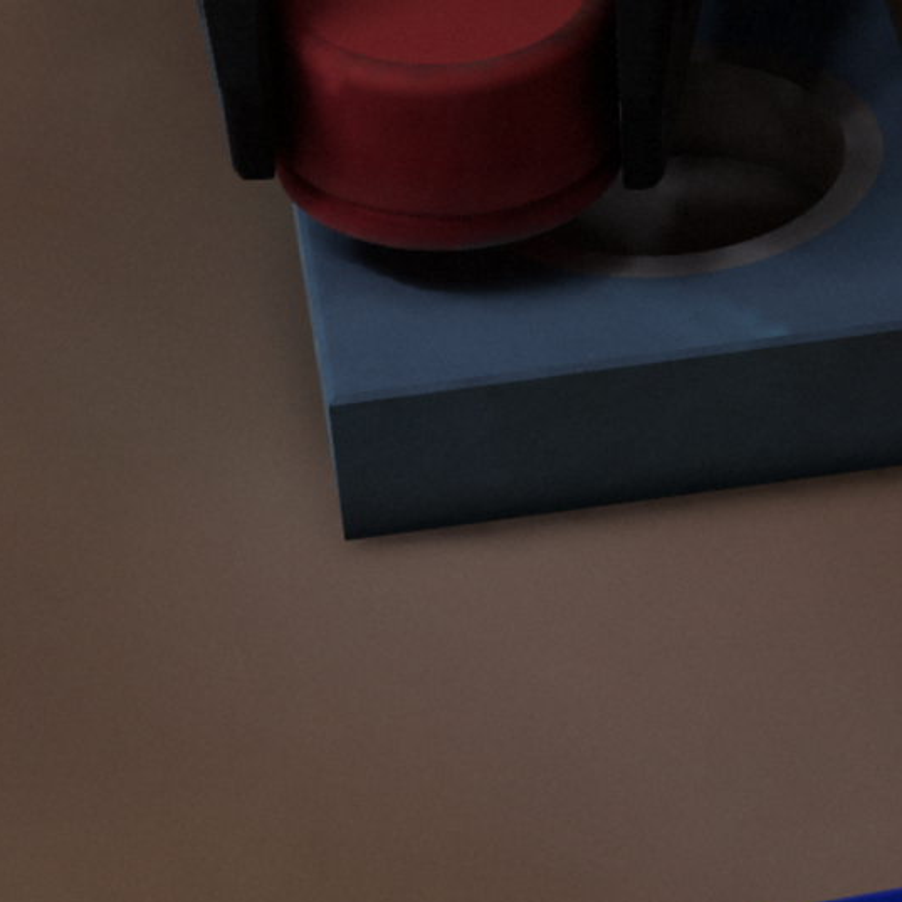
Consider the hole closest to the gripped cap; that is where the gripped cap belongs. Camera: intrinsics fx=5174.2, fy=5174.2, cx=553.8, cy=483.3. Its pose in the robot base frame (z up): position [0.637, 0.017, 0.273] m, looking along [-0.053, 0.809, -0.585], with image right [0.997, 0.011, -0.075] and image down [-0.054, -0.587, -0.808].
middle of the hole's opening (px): [664, 155]
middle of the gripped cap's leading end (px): [450, 152]
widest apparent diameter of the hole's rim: 363 px
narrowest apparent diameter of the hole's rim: 194 px
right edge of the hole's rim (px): [845, 139]
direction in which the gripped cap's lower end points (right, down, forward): [0.03, 0.80, 0.60]
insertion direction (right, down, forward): [0.07, 0.81, 0.58]

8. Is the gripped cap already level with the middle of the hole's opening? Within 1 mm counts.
no
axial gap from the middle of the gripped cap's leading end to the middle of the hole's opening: 6 mm
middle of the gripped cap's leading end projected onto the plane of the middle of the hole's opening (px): [455, 204]

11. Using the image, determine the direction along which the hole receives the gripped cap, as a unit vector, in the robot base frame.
[0.00, 0.00, -1.00]

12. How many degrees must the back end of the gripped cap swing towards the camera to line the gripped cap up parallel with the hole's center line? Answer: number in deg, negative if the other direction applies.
-1

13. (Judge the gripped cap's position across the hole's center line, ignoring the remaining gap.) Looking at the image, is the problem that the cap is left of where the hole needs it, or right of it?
It's left of it.

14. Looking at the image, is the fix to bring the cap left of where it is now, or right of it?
The fix is to bring it right.

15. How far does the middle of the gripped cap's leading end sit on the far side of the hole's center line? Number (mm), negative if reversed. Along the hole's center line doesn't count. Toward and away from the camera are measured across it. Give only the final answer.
-5

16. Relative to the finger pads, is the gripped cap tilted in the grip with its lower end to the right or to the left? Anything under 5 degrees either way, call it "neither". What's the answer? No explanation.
neither

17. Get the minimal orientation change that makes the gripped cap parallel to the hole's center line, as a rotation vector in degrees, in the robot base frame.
[-1, -2, 0]

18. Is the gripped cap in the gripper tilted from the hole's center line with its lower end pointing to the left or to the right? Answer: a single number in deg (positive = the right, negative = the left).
-2

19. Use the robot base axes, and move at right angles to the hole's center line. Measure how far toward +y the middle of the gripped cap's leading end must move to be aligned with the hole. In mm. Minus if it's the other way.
6
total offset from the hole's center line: 20 mm
